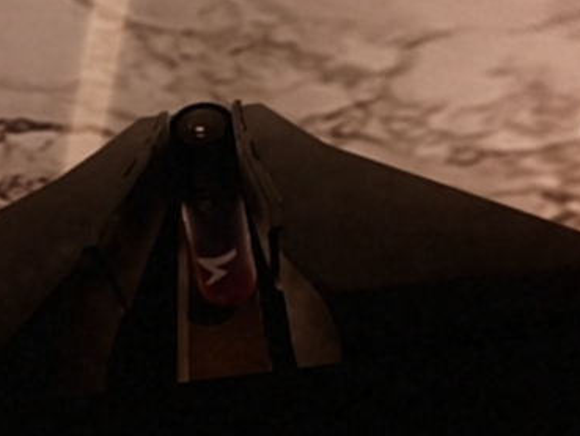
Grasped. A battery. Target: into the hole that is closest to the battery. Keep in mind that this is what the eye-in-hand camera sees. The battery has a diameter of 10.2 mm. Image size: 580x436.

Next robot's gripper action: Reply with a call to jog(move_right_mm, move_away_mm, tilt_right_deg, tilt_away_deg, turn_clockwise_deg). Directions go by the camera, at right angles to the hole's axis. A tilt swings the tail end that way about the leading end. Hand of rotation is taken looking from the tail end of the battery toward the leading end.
jog(-3.7, 2.0, -1, 1, 0)
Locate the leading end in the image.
(227, 283)
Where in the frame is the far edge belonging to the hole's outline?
(204, 269)
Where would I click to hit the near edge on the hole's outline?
(215, 324)
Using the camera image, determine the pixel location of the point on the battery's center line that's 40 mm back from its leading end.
(203, 140)
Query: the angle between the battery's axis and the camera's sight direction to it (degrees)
31 deg
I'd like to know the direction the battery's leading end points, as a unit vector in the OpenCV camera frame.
[0.07, 0.71, 0.70]
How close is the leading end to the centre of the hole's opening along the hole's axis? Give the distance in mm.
6.1 mm
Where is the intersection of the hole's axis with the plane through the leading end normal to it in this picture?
(205, 278)
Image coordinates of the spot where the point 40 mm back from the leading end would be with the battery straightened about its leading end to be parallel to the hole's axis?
(198, 139)
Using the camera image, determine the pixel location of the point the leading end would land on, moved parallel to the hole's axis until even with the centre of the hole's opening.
(230, 301)
